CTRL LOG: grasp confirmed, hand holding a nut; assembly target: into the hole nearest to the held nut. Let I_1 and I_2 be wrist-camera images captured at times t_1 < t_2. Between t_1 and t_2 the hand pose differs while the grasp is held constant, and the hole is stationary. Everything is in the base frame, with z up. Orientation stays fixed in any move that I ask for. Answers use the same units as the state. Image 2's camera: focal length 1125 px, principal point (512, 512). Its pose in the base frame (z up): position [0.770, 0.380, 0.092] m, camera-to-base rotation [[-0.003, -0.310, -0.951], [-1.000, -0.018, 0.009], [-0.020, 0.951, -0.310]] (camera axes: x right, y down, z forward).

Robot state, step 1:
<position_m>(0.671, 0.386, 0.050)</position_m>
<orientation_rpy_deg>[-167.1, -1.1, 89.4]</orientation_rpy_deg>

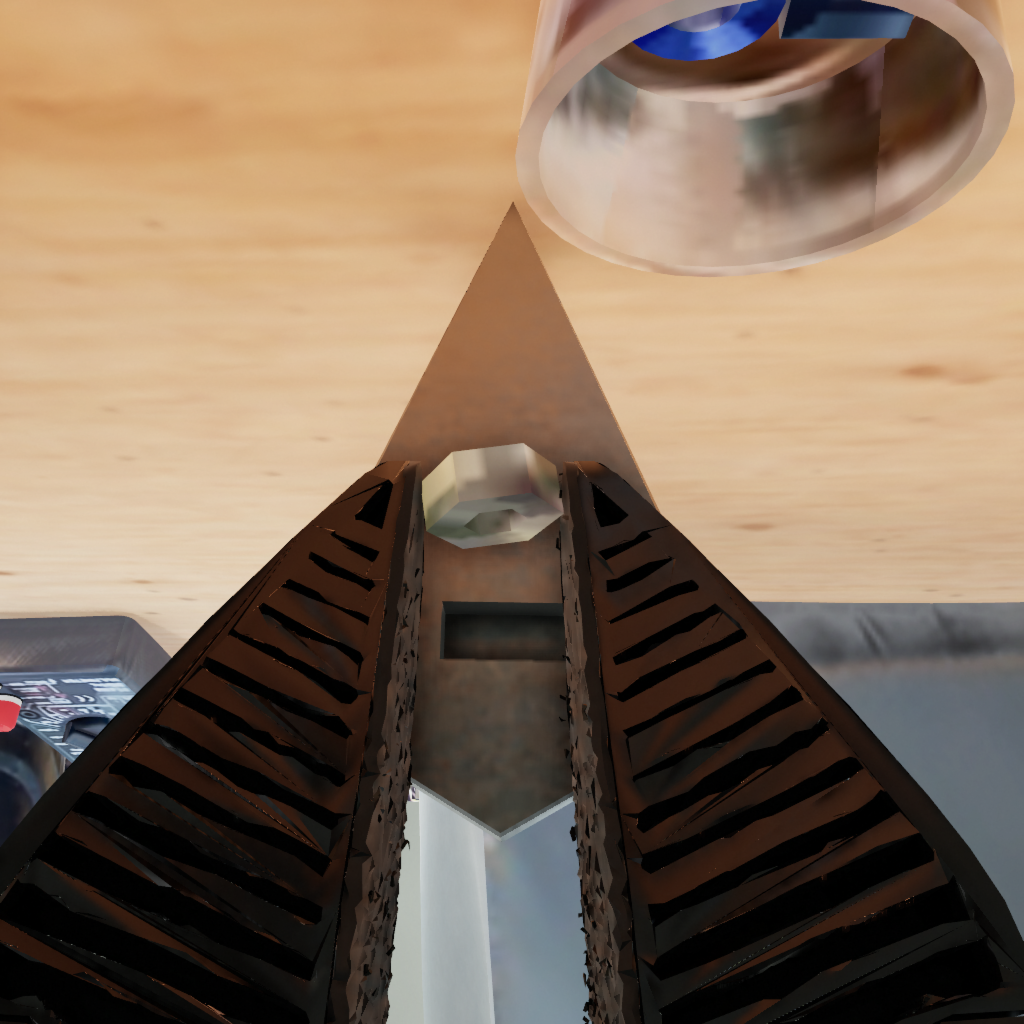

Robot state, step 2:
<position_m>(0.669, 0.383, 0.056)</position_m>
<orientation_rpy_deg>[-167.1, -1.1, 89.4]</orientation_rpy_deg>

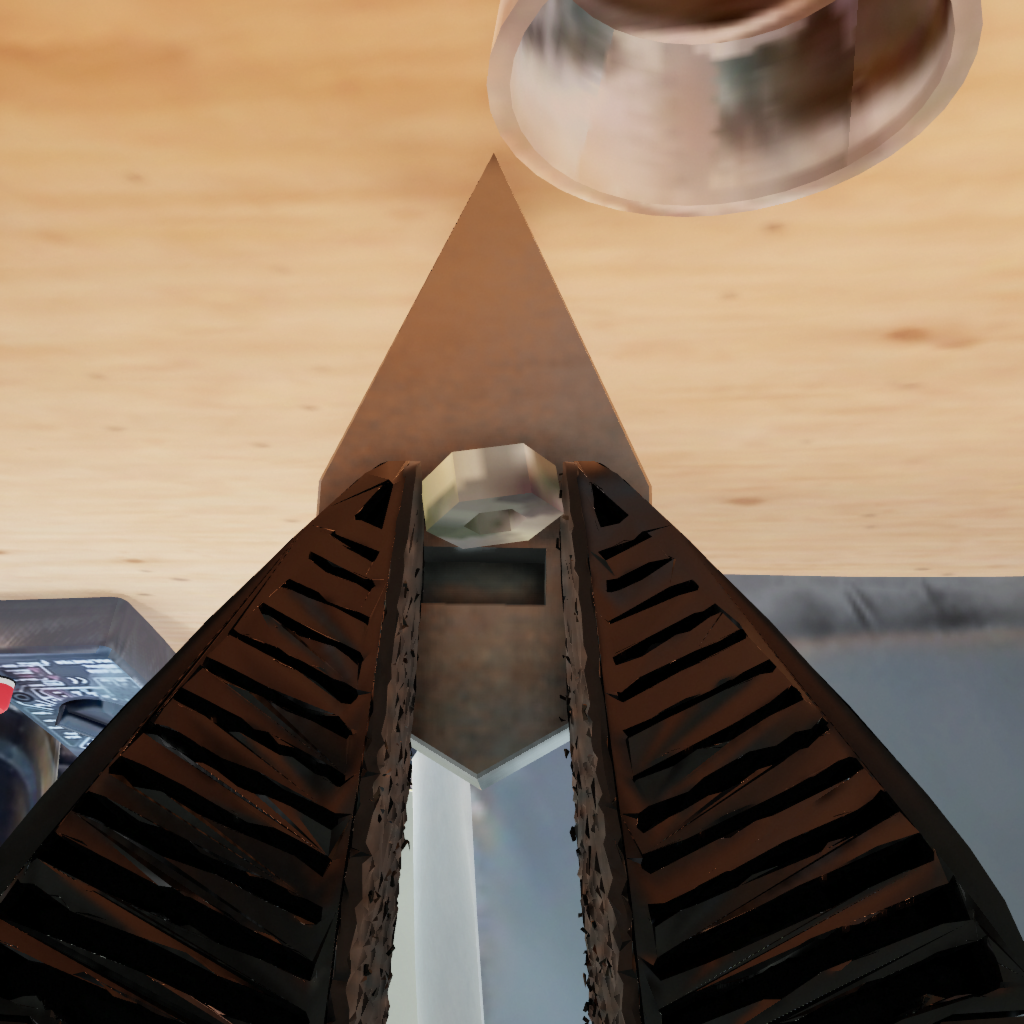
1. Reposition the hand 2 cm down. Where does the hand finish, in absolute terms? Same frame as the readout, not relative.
(0.669, 0.383, 0.036)

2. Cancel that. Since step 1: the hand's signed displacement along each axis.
(-0.002, -0.003, 0.006)

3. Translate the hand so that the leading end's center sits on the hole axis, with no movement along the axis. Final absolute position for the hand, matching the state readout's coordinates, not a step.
(0.669, 0.385, 0.056)
